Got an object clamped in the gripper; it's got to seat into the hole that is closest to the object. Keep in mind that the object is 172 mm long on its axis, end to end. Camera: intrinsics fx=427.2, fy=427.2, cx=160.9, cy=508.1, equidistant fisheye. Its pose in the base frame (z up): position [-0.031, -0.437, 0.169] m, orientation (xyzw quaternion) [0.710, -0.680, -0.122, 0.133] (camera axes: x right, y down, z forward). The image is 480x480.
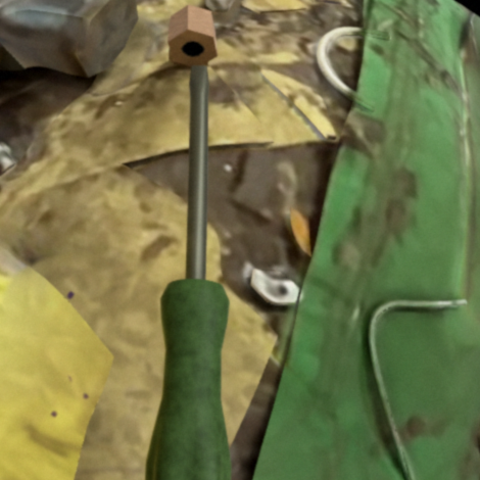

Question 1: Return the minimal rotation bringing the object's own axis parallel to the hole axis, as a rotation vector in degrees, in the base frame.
[0, 18, -1]

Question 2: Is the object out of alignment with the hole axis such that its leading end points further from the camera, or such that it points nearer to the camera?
nearer

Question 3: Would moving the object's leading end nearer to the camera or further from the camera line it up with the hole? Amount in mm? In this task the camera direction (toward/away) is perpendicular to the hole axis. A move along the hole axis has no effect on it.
3.7 mm further

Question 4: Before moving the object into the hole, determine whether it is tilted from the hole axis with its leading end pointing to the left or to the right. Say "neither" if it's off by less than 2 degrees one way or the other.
neither

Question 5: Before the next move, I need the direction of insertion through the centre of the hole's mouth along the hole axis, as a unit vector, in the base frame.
[0.90, -0.01, -0.43]

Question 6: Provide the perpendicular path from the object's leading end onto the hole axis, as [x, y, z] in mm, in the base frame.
[-1.6, 1.4, -3.5]

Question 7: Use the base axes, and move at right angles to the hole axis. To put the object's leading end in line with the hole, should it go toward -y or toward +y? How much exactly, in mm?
1.4 mm +y
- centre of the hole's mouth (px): [192, 49]
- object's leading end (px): [199, 66]

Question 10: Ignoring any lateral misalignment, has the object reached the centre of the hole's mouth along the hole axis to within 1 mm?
no
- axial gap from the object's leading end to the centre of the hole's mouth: 22.5 mm
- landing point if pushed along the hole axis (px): [198, 40]
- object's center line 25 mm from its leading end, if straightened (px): [200, 105]
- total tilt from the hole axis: 18 degrees
